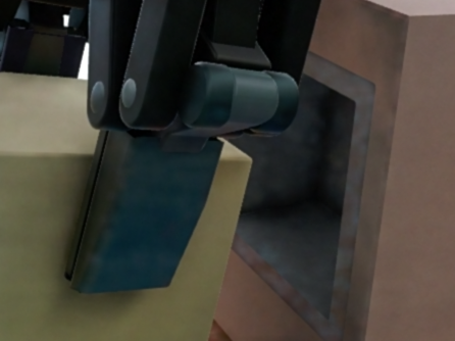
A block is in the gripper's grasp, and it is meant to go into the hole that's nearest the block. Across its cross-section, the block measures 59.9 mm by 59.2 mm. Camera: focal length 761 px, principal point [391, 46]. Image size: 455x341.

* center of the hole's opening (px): [279, 168]
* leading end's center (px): [168, 226]
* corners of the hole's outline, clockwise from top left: [236, 36], [356, 101], [329, 321], [221, 219]
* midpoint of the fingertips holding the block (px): [53, 238]
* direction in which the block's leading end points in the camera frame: [0.73, 0.12, 0.68]
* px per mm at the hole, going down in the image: 3.6
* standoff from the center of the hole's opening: 31 mm
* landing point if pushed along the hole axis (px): [275, 204]
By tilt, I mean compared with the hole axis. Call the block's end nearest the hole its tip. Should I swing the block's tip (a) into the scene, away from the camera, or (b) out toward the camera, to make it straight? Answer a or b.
b
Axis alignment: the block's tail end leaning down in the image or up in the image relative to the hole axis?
up
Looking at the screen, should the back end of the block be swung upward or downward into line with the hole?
downward
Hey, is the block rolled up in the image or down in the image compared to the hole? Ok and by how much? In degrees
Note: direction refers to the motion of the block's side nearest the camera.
up, 1°
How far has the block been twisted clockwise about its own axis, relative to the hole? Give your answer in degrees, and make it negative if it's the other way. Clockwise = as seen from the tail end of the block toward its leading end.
-1
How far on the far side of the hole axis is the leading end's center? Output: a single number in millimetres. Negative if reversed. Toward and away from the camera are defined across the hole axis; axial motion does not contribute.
6
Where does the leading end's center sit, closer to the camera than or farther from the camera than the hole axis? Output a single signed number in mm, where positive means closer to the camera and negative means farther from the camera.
-6
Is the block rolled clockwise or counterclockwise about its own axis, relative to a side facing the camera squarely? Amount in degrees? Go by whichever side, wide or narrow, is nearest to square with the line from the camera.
clockwise, 25°
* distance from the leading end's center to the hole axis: 11 mm
